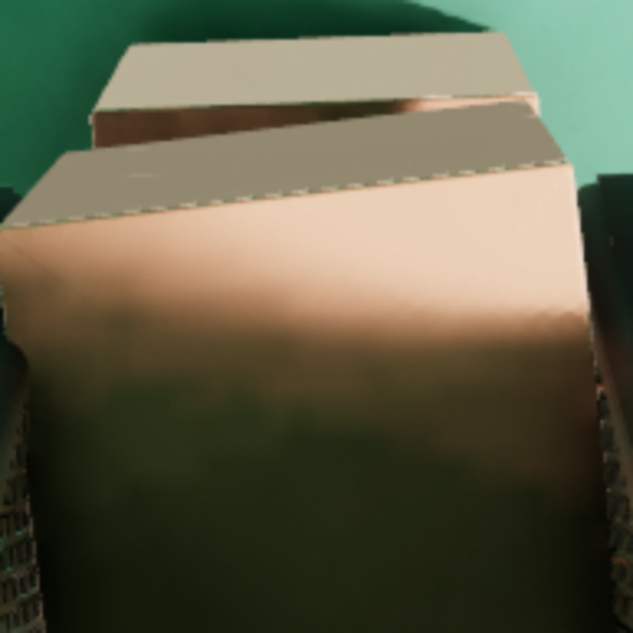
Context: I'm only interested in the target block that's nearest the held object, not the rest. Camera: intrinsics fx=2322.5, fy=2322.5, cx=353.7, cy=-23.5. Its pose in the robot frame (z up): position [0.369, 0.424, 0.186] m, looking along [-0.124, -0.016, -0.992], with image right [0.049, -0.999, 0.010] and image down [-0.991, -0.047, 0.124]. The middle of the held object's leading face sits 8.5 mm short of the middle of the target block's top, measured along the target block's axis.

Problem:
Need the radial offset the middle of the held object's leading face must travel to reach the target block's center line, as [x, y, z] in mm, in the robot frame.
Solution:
[0.0, 0.0, 0.0]

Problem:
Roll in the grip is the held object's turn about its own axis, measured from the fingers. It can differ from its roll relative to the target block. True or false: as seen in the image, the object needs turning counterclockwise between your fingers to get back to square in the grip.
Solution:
False

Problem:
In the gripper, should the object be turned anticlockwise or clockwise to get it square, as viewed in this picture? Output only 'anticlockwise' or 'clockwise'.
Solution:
clockwise

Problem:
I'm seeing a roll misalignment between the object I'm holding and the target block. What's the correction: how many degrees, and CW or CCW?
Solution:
5° CW

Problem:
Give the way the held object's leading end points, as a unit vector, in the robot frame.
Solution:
[-0.06, -0.01, -1.00]

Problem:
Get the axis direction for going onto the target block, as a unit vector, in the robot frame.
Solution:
[0.00, 0.00, -1.00]

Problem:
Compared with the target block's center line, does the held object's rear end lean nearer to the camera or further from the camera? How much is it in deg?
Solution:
Nearer, 4°

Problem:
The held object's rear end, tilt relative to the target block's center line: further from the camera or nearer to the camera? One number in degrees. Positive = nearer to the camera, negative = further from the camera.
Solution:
4

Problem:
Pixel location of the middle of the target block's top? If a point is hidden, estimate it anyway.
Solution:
x=322, y=313

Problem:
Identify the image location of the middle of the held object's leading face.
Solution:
x=321, y=348

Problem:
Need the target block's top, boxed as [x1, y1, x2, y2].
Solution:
[87, 91, 552, 529]

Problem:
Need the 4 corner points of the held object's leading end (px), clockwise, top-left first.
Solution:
x=60, y=152, x=529, y=97, x=579, y=542, x=116, y=596

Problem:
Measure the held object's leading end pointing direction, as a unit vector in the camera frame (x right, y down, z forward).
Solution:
[0.00, -0.06, 1.00]

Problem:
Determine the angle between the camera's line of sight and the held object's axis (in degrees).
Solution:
13°

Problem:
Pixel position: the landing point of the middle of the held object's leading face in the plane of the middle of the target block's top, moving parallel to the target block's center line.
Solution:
x=321, y=313
